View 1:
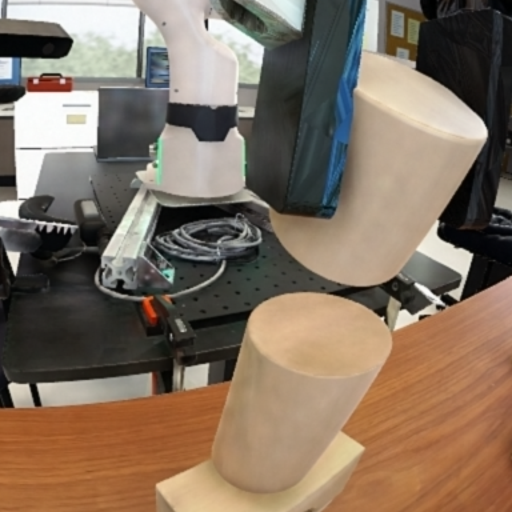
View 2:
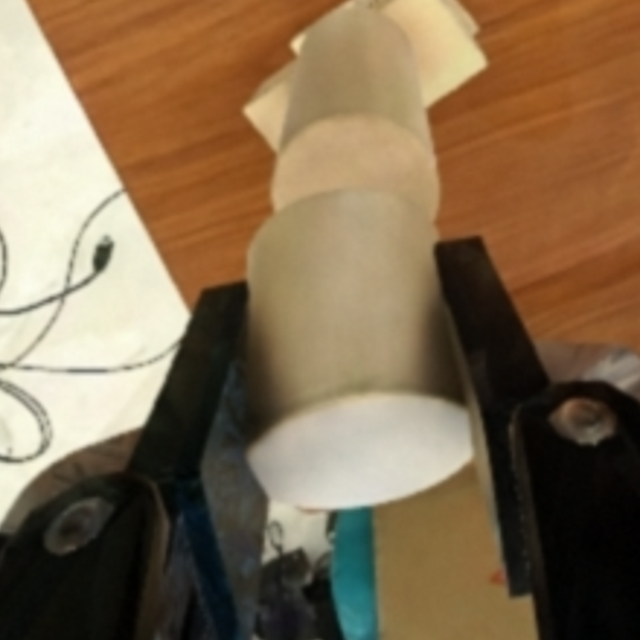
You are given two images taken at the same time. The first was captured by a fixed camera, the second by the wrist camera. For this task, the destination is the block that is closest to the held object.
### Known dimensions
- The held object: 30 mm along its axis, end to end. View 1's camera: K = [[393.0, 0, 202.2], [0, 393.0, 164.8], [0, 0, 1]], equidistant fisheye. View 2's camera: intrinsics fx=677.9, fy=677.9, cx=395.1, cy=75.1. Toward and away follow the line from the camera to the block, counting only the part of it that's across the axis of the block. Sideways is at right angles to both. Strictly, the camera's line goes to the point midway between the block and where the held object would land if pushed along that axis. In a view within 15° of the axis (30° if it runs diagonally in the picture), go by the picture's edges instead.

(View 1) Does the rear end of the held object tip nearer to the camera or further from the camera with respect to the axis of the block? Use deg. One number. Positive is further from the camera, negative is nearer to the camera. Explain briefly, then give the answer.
If it were straight, the held object would be seen about 71° from end-on
It's seen about 53° from end-on
Its rear end leans 71 - 53 = 18° nearer to the camera, so its leading end points further from the camera
Final answer: -18
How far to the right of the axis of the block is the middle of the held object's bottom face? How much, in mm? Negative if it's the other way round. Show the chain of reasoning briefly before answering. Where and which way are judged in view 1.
Leading end at [339, 228], block at [321, 327]
Gap along the axis ≈ 22.3 mm
Pushed straight on, it lands at [320, 325]
Its miss has a component of 1.3 px to the left
Scale that way ≈ 4.67 px/mm
Offset = 1.3 / 4.67 = 0.3 mm
Final answer: -0.3
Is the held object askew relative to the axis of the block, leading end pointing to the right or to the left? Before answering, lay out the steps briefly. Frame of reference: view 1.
Leading end at [339, 228]
30 mm back along its center line: [410, 86]
If it were straight, that would be at [358, 66]
The difference has a component of 49.6 px to the right
At about 5.9 px/mm, that's 49.6 / 5.9 = 8.4 mm
Its rear end leans asin(8.4 / 30) = 16° that way, so its leading end points to the left
Final answer: left
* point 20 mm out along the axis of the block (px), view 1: [339, 240]
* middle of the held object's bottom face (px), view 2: [344, 251]
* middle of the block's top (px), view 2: [355, 194]
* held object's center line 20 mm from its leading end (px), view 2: [356, 377]
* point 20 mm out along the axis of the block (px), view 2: [346, 248]
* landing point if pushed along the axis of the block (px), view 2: [354, 191]
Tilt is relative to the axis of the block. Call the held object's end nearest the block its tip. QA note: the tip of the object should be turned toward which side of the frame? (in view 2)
Right
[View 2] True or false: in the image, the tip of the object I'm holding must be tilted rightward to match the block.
True
